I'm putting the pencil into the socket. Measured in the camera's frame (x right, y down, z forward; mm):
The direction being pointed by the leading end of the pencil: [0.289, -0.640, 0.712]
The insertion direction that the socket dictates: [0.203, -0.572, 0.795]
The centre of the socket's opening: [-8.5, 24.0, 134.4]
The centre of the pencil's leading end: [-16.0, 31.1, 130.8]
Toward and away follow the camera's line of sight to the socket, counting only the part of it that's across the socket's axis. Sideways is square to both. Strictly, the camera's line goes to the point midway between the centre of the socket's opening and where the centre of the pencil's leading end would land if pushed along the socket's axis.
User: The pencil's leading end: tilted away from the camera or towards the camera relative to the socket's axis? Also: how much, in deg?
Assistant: Towards, 7°
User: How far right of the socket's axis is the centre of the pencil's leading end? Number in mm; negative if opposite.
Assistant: -4.5
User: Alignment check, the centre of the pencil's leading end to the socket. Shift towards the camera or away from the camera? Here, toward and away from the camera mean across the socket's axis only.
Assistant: Towards
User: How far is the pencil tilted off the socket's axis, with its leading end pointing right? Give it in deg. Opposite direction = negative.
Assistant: +3
